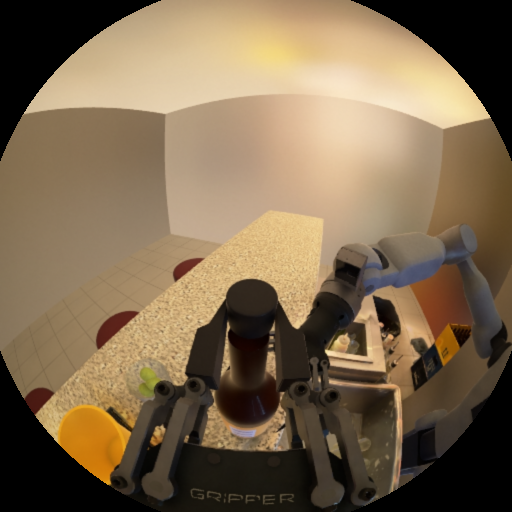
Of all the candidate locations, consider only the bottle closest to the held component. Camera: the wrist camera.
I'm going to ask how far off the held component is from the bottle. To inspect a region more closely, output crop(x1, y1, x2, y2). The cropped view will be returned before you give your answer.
crop(170, 260, 280, 370)
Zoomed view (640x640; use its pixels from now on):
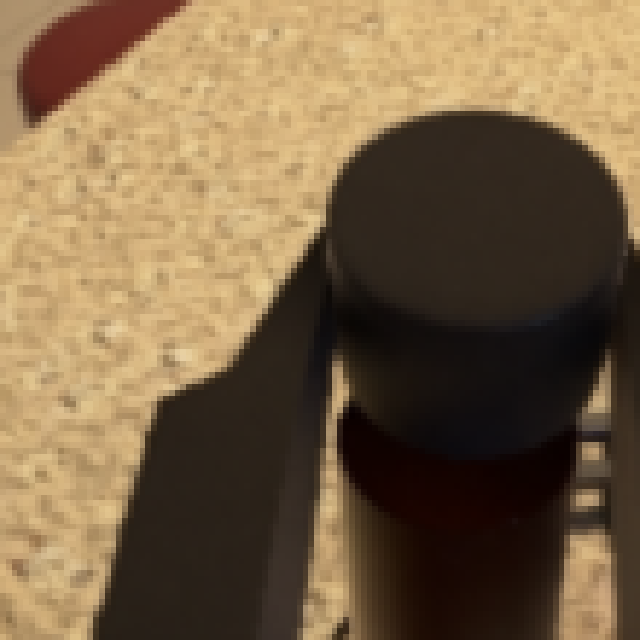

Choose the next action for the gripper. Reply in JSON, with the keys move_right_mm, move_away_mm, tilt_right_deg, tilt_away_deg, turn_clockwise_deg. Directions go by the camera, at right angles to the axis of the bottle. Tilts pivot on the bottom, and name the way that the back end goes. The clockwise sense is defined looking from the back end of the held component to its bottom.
{"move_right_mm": -1.1, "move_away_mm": -8.2, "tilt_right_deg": 0, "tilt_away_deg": 7, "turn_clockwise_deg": 0}

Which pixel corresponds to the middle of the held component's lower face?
[471, 345]

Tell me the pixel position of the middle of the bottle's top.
[459, 428]

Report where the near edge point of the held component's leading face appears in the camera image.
[468, 458]

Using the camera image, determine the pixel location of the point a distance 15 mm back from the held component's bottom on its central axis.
[475, 262]

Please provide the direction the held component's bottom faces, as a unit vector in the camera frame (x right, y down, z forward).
[-0.04, 0.83, 0.56]

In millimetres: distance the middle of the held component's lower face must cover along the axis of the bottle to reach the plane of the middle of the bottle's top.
5.5 mm

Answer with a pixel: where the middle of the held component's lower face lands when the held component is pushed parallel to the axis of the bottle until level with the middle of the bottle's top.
[470, 375]
